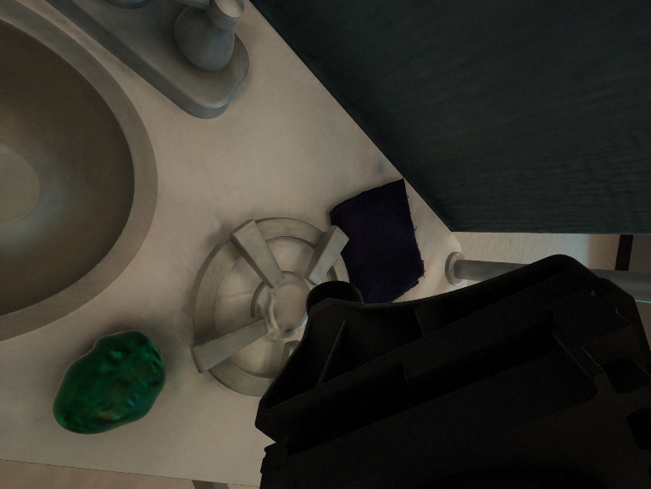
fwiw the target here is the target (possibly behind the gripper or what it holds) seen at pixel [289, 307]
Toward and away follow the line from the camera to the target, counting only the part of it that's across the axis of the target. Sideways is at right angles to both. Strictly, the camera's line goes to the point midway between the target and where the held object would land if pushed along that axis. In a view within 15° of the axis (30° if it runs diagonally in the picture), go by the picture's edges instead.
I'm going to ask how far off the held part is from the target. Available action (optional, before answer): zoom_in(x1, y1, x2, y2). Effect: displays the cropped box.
zoom_in(220, 180, 400, 360)
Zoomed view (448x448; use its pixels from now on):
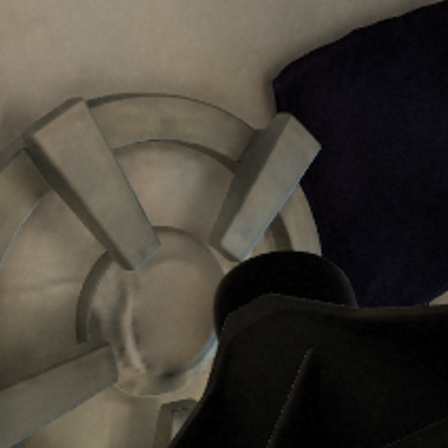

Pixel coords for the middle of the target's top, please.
(171, 317)

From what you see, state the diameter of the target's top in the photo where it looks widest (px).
124 px

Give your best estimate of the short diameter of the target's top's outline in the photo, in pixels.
101 px

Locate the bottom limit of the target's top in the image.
(152, 377)

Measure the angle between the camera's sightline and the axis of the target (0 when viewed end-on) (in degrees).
33 degrees

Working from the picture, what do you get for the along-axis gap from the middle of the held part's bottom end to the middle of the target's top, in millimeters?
43 mm

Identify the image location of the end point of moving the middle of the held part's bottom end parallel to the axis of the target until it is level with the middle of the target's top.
(188, 269)

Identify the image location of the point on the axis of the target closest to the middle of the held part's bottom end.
(262, 349)

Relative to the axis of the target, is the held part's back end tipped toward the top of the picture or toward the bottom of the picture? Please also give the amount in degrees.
Down, 39 degrees

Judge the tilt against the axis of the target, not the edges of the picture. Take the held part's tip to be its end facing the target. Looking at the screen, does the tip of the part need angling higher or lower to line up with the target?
Lower

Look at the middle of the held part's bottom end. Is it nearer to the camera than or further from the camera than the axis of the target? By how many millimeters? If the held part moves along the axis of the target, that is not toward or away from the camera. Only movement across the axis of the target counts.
Further, 1 mm

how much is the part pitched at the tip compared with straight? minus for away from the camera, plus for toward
-19°
